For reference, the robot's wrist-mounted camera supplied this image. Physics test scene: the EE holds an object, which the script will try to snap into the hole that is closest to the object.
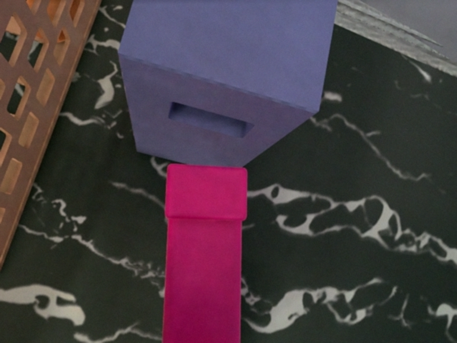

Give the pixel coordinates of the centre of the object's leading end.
(206, 169)
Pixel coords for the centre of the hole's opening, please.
(209, 121)
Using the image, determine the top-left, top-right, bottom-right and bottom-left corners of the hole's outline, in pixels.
(170, 100), (256, 124), (242, 138), (167, 118)
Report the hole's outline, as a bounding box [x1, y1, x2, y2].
[167, 100, 256, 138]
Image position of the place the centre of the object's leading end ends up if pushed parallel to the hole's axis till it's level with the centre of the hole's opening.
(217, 120)
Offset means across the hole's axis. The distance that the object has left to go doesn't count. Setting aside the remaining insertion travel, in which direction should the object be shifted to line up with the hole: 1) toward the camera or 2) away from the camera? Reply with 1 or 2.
2
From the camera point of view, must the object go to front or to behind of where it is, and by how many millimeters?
To behind, 2.6 mm
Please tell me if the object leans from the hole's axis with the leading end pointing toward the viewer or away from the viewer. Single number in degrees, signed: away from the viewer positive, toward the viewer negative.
0
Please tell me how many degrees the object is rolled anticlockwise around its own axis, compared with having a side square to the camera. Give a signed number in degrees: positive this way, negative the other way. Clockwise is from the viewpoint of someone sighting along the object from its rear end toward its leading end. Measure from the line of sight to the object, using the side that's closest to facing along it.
-5
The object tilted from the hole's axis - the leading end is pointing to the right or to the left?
left
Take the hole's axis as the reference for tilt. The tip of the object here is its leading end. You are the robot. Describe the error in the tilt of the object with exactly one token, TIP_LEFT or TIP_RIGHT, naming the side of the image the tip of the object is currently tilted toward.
TIP_LEFT
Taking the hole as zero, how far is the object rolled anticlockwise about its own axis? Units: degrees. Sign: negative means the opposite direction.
2
